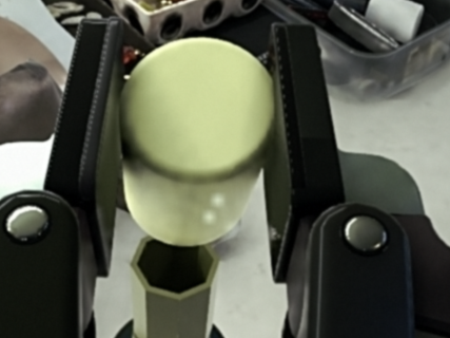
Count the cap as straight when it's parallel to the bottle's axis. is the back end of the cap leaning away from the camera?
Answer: no
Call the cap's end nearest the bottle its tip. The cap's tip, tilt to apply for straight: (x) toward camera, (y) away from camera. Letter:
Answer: x
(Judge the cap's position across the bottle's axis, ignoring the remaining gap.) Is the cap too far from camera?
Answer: No
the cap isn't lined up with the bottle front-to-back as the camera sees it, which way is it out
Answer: forward, toward the camera
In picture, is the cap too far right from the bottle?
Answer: Yes
